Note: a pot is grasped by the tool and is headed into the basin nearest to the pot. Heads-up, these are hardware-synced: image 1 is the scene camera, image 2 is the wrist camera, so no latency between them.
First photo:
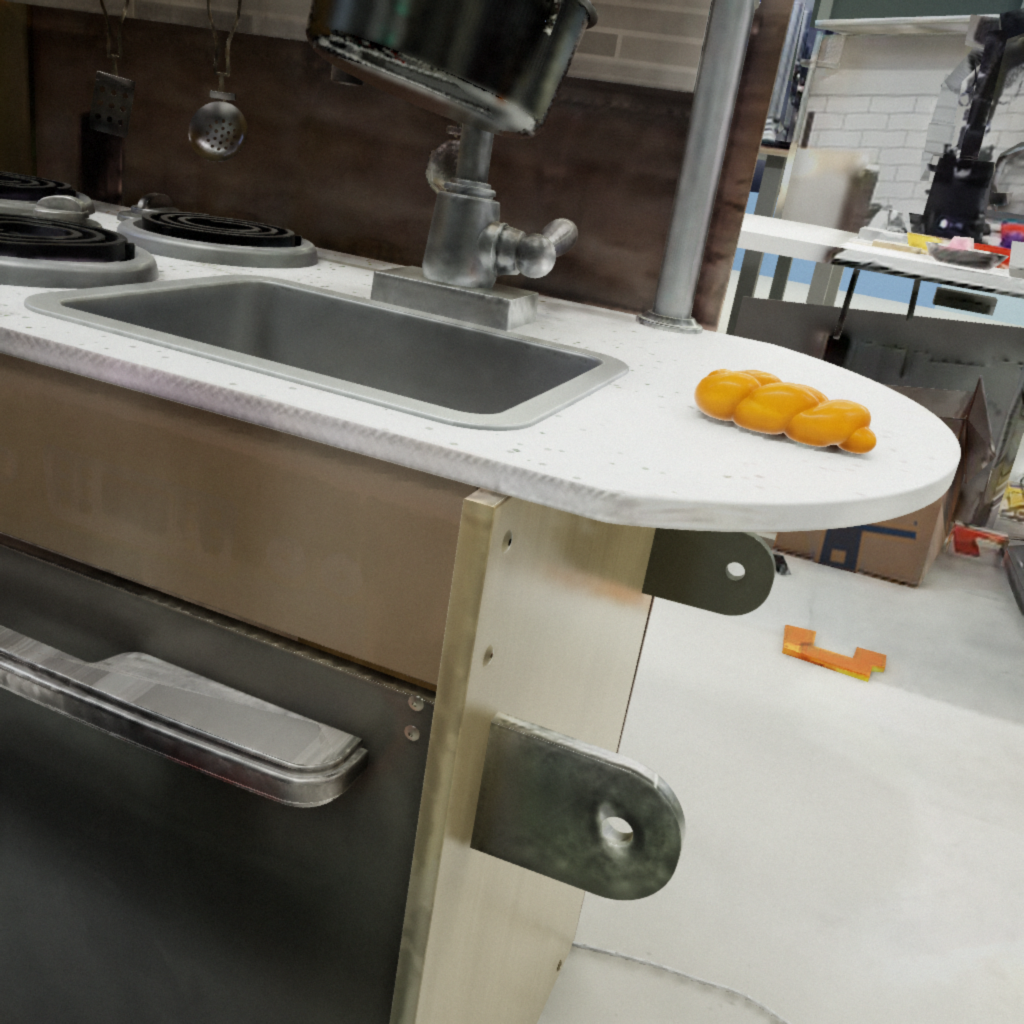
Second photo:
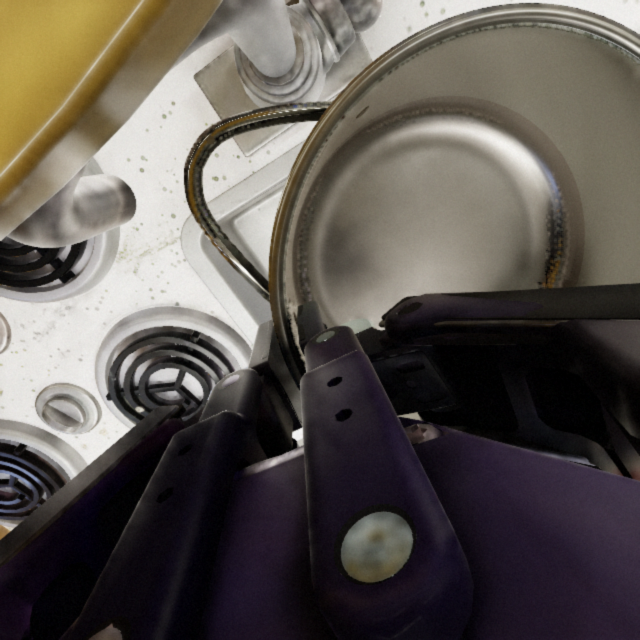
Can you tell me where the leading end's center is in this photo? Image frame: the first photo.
[421, 99]
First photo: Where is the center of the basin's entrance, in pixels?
[348, 332]
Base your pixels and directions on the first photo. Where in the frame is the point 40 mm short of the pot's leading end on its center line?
[449, 12]
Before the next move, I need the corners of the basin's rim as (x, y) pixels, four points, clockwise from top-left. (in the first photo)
[43, 300], [258, 277], [611, 359], [488, 418]
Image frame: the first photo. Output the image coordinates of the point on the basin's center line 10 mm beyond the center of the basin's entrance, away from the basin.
[350, 312]
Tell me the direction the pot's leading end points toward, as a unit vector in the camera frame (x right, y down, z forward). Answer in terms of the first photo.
[-0.35, 0.90, 0.26]
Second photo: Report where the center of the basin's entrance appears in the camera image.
[385, 252]
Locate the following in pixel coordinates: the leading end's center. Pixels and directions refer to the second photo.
[427, 258]
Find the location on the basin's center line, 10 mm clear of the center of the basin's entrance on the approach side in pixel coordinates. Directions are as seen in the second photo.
[388, 256]
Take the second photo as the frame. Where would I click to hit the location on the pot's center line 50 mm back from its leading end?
[485, 272]
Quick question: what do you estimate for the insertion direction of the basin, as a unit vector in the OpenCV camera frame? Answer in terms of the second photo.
[-0.03, -0.45, 0.89]
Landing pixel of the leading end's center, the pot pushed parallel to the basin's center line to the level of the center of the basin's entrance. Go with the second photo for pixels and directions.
[382, 209]
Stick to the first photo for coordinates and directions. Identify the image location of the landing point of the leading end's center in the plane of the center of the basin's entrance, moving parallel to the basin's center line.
[396, 330]
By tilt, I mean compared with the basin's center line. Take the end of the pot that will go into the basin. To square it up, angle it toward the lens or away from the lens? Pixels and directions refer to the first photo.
Away from the lens
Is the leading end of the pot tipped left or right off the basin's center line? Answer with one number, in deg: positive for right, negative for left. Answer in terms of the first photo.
-13
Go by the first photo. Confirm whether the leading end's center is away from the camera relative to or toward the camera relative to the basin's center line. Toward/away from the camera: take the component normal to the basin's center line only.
away
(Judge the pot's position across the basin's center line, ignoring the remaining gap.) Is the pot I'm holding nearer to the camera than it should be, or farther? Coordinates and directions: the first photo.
It's farther than it should be.
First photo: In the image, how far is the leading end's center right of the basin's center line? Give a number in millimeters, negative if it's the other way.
+24.2
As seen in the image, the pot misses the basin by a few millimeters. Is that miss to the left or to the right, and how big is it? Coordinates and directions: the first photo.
To the right, 24.2 mm
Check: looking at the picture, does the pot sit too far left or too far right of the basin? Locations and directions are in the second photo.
Too far left
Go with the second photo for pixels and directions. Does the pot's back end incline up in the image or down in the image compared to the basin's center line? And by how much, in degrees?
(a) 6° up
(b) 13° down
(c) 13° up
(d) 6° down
c
